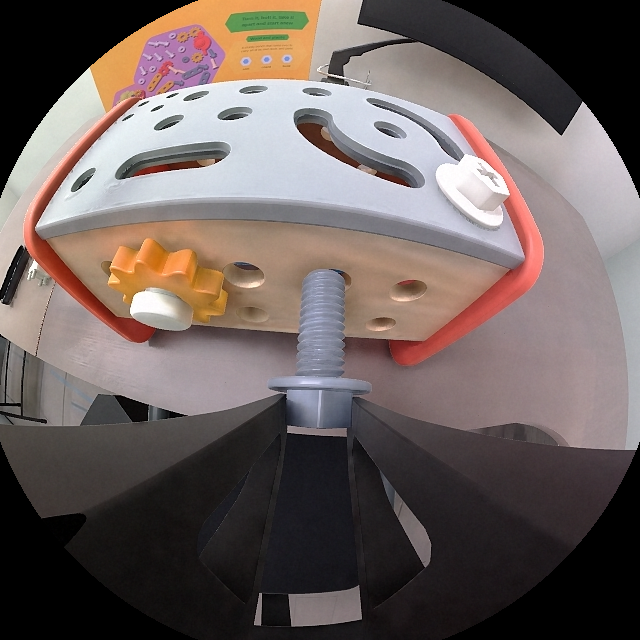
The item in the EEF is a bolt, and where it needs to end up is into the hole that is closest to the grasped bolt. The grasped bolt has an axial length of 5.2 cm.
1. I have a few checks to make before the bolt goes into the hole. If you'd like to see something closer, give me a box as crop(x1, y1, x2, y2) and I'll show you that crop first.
crop(190, 200, 450, 460)
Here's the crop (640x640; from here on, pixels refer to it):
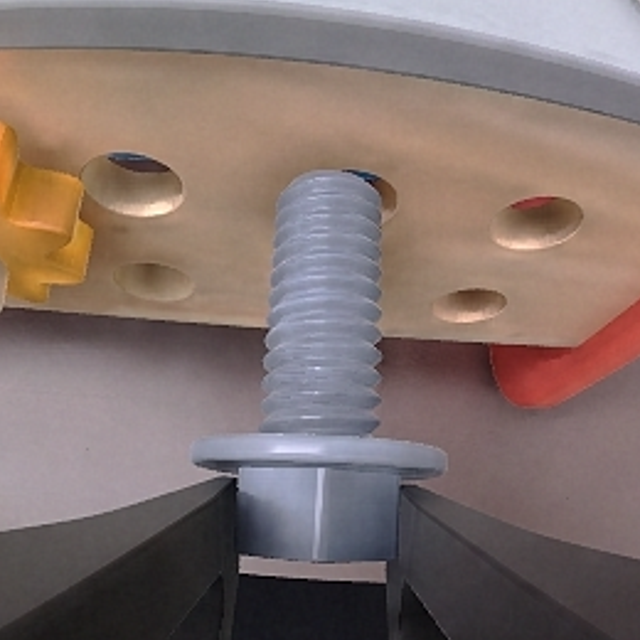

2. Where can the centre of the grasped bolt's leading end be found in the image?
[332, 192]

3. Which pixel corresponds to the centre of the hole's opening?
[344, 203]

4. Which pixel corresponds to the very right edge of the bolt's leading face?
[380, 193]

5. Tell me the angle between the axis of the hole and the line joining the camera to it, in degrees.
54°

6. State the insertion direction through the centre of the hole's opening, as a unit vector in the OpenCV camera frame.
[0.02, -0.89, 0.45]

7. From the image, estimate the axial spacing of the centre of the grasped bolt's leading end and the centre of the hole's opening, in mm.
2.5 mm

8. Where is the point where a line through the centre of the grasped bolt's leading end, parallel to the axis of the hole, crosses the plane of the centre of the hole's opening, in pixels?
[332, 179]

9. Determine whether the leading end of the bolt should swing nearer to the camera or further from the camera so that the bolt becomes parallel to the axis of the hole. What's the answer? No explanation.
Further

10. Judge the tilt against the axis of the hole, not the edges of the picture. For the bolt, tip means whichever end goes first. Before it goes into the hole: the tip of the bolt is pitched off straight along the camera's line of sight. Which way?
Toward the lens

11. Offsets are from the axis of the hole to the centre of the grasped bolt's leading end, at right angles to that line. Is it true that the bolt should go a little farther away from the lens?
Yes

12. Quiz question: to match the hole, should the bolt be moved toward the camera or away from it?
Away from it

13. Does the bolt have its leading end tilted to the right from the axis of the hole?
Yes

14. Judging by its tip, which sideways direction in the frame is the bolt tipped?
Right
